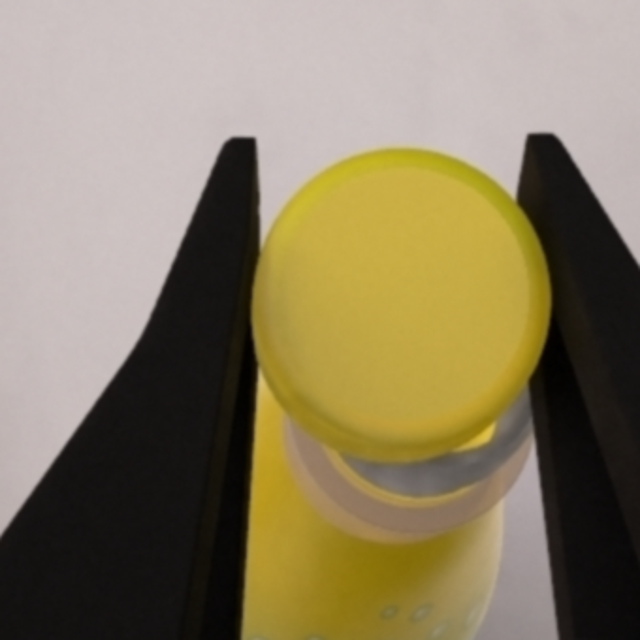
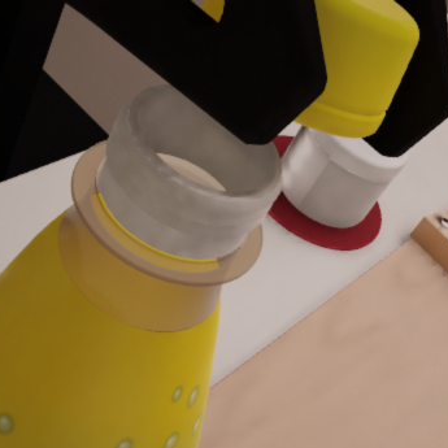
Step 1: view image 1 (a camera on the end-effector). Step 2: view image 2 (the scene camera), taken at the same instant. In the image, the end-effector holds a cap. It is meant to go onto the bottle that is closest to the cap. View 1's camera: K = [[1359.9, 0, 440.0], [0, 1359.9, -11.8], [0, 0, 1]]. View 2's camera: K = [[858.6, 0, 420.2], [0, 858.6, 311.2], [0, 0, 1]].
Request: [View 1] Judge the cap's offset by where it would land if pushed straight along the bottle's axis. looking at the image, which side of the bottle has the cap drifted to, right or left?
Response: left
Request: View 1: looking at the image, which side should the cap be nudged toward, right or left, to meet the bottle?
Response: right
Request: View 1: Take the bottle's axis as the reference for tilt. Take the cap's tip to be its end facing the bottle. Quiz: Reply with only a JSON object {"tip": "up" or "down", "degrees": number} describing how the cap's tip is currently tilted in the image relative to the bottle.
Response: {"tip": "up", "degrees": 13.7}
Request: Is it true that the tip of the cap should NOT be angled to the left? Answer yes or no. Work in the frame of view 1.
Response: no
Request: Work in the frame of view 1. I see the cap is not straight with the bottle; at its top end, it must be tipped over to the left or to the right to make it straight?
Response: It must be tipped to the right.
